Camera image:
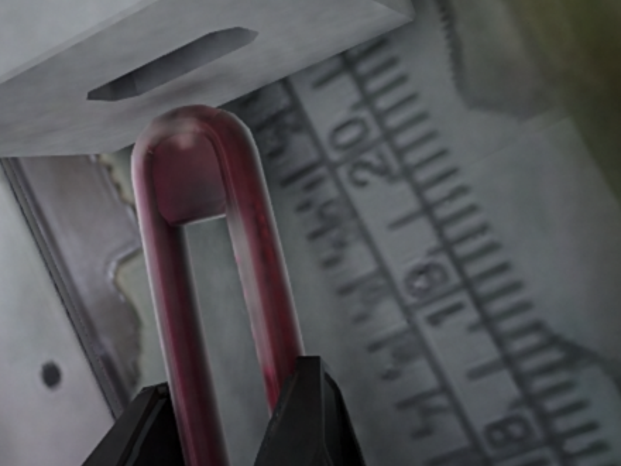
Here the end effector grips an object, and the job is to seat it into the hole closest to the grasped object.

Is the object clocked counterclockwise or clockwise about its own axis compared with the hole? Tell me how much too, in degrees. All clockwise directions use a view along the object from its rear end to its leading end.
clockwise, 5 degrees
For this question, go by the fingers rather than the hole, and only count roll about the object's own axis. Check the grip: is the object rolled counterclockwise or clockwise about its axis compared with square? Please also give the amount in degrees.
clockwise, 7 degrees
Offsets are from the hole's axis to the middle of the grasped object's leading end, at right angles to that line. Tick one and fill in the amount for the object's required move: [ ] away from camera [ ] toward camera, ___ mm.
Toward camera, 16.3 mm
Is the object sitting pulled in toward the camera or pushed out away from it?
Pushed out away from the camera, 16.3 mm.
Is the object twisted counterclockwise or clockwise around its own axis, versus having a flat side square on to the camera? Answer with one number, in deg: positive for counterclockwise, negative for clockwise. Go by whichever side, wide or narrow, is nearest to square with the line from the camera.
+23
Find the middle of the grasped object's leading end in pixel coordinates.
[183, 109]
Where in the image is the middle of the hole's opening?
[171, 66]
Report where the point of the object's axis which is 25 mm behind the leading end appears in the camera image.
[216, 276]
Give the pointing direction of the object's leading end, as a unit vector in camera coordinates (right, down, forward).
[-0.19, -0.98, 0.07]
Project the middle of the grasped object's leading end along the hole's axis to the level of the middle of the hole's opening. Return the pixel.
[178, 93]
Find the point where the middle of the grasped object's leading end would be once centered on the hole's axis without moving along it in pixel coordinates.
[177, 84]
